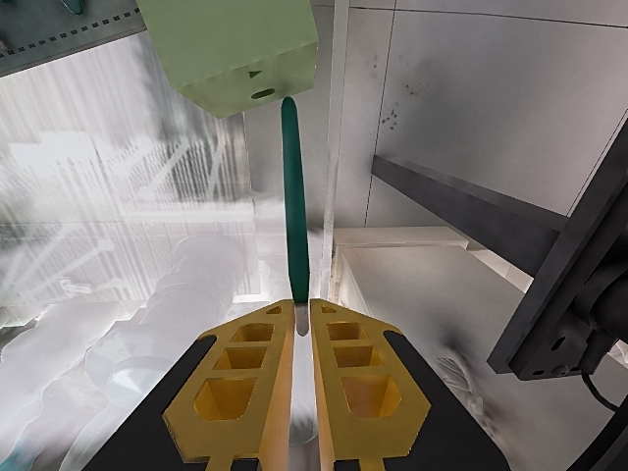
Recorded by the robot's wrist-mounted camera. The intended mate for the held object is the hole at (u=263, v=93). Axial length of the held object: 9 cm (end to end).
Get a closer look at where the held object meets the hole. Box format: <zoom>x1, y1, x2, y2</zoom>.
<zoom>210, 60, 360, 210</zoom>
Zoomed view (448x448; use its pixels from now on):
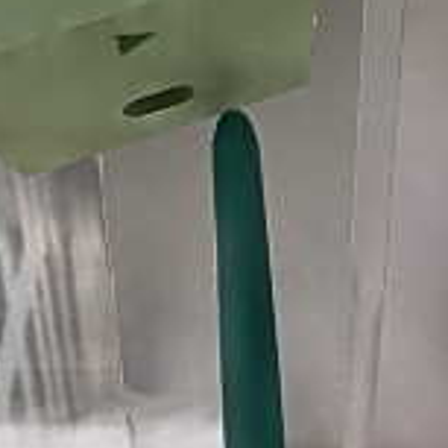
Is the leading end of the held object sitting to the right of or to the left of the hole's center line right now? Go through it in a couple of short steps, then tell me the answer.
Leading end at (233, 112), hole at (159, 101)
Gap along the axis ≈ 1.9 mm
Pushed straight in, it lands at (227, 94)
Its miss has a component of 67.6 px right
Scale that way ≈ 9.37 px/mm
Offset = 67.6 / 9.37 = 7.2 mm
Answer: Right
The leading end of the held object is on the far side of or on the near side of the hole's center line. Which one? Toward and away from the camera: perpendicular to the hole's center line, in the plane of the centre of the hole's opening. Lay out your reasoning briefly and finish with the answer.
Leading end at (233, 112), hole at (159, 101)
Gap along the axis ≈ 1.9 mm
Pushed straight in, it lands at (227, 94)
Its miss has a component of 13.8 px to the far side
Scale that way ≈ 3.53 px/mm
Offset = 13.8 / 3.53 = 3.9 mm
Answer: Far side
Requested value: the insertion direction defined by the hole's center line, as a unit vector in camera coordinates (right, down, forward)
[-0.29, -0.92, -0.25]
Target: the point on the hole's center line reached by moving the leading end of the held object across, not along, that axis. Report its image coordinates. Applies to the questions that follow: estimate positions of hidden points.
(165, 121)
